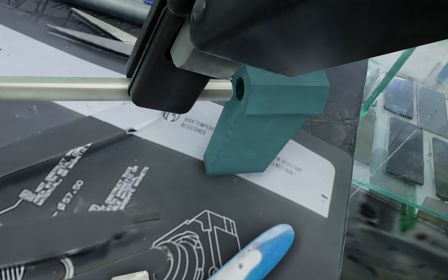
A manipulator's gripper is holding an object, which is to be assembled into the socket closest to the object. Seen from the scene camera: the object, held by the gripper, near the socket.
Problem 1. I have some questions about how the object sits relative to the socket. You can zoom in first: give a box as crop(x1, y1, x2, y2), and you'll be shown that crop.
crop(180, 40, 280, 140)
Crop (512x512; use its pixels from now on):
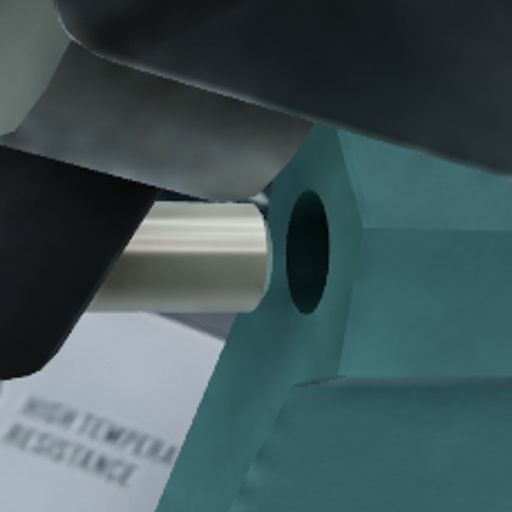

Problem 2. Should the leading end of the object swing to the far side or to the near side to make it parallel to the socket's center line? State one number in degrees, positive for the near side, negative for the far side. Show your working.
If it were straight, the object would be seen about 71° from end-on
It's seen about 71° from end-on
Its rear end leans 71 - 71 = 0°
=> 0

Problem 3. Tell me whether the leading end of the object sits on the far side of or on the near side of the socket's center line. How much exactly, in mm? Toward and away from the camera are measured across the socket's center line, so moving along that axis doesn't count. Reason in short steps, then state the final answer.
Leading end at (259, 257), socket at (307, 252)
Gap along the axis ≈ 5.1 mm
Pushed straight in, it lands at (324, 259)
Its miss has a component of 17.1 px to the near side
Scale that way ≈ 4.71 px/mm
Offset = 17.1 / 4.71 = 3.6 mm
=> 3.6 mm to the near side

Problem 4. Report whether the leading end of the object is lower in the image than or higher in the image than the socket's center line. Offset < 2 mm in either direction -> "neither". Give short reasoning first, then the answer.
Leading end at (259, 257), socket at (307, 252)
Gap along the axis ≈ 5.1 mm
Pushed straight in, it lands at (324, 259)
Its miss has a component of 6.4 px toward the bottom of the picture
Scale that way ≈ 13.38 px/mm
Offset = 6.4 / 13.38 = 0.5 mm
=> neither

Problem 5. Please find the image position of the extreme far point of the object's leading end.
(242, 257)

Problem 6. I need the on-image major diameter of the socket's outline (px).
126

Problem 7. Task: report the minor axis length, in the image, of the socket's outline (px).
44

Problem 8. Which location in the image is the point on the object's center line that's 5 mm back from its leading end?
(194, 257)

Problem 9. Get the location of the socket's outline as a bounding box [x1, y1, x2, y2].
[285, 189, 329, 315]

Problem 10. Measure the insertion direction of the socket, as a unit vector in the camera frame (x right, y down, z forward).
[0.95, -0.03, 0.31]

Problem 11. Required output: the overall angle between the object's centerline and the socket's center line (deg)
1
